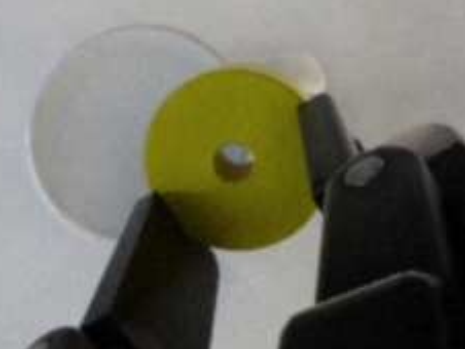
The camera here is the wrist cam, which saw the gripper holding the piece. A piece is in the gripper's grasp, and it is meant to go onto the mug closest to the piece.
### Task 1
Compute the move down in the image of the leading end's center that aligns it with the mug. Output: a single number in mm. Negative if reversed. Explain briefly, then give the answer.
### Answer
Leading end at (240, 146), mug at (140, 129)
Gap along the axis ≈ 37.9 mm
Pushed straight on, it lands at (233, 163)
Its miss has a component of 33.3 px down in the image
Scale that way ≈ 3.59 px/mm
Offset = 33.3 / 3.59 = 9.3 mm
Answer: -9.3
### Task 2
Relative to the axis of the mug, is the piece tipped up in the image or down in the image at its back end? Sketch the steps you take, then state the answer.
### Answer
Leading end at (240, 146)
10 mm back along its center line: (234, 161)
If it were straight, that would be at (242, 140)
The difference has a component of 21.1 px down in the image
At about 5.2 px/mm, that's 21.1 / 5.2 = 4.1 mm
Its back end leans asin(4.1 / 10) = 24° that way, so its leading end points up in the image
Answer: down
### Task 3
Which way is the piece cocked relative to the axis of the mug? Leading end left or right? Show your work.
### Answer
Leading end at (240, 146)
10 mm back along its center line: (234, 161)
If it were straight, that would be at (242, 140)
The difference has a component of 7.8 px left
At about 5.17 px/mm, that's 7.8 / 5.17 = 1.5 mm
Its back end leans asin(1.5 / 10) = 9° that way, so its leading end points right
Answer: right
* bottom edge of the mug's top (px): (135, 227)
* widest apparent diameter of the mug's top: 191 px
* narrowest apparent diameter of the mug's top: 181 px
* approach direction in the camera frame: [-0.04, 0.28, 0.96]
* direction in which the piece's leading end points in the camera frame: [0.12, -0.13, 0.98]
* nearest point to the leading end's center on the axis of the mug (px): (118, 102)
